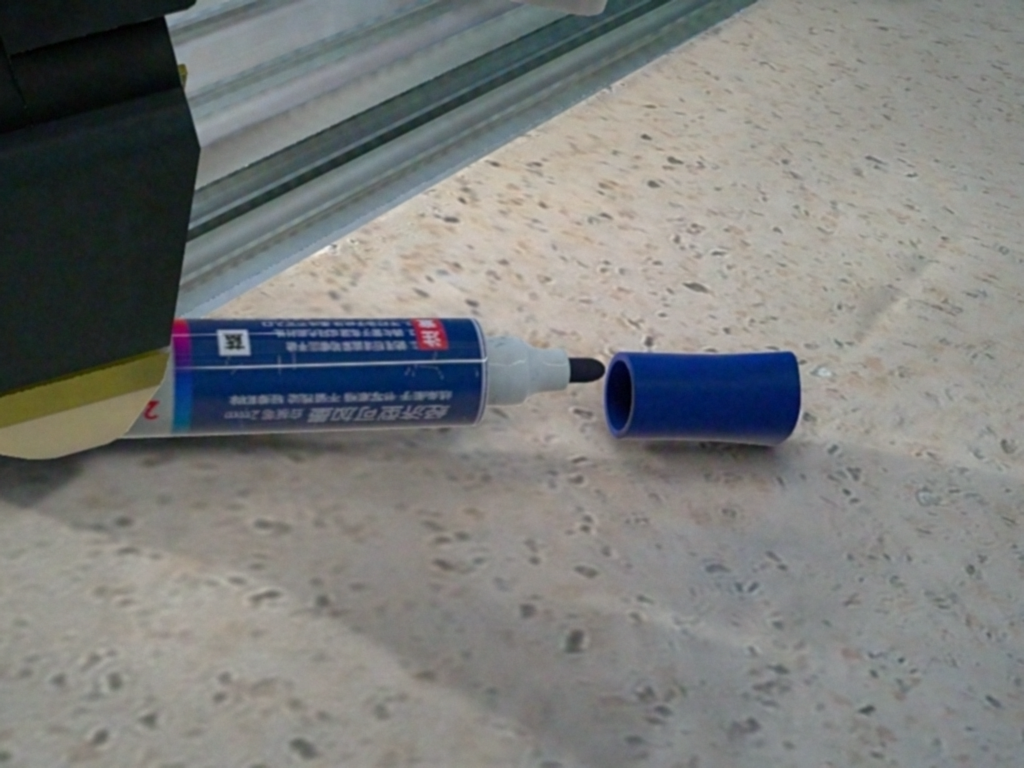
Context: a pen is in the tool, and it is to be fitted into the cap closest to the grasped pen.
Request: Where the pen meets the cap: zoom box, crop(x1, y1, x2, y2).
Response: crop(390, 210, 670, 490)
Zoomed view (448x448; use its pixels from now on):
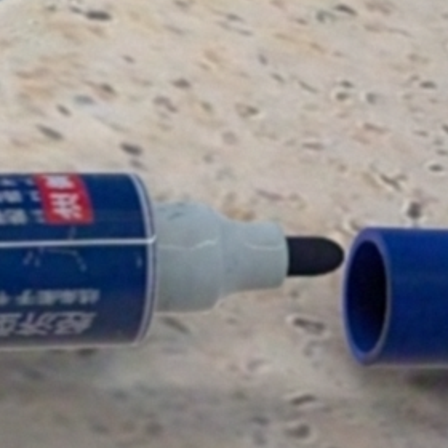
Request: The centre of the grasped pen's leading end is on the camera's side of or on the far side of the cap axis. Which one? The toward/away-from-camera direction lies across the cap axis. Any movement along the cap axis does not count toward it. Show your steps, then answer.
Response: Leading end at (344, 255), cap at (366, 296)
Gap along the axis ≈ 3.6 mm
Pushed straight in, it lands at (375, 256)
Its miss has a component of 8.1 px towards the camera
Scale that way ≈ 3.31 px/mm
Offset = 8.1 / 3.31 = 2.4 mm
Answer: camera's side
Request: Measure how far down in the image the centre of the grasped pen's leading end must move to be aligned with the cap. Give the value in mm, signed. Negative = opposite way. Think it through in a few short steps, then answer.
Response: Leading end at (344, 255), cap at (366, 296)
Gap along the axis ≈ 3.6 mm
Pushed straight in, it lands at (375, 256)
Its miss has a component of 40.2 px up in the image
Scale that way ≈ 9.1 px/mm
Offset = 40.2 / 9.1 = 4.4 mm
Answer: 4.4
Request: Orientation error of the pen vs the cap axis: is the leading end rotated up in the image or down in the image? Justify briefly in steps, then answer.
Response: Leading end at (344, 255)
30 mm back along its center line: (78, 260)
If it were straight, that would be at (79, 248)
The difference has a component of 11.9 px down in the image
At about 9.44 px/mm, that's 11.9 / 9.44 = 1.3 mm
Its back end leans asin(1.3 / 30) = 2° that way, so its leading end points up in the image
Answer: up
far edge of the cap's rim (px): (345, 295)
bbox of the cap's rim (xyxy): [346, 240, 387, 353]
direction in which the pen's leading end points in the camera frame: [0.96, -0.02, 0.29]
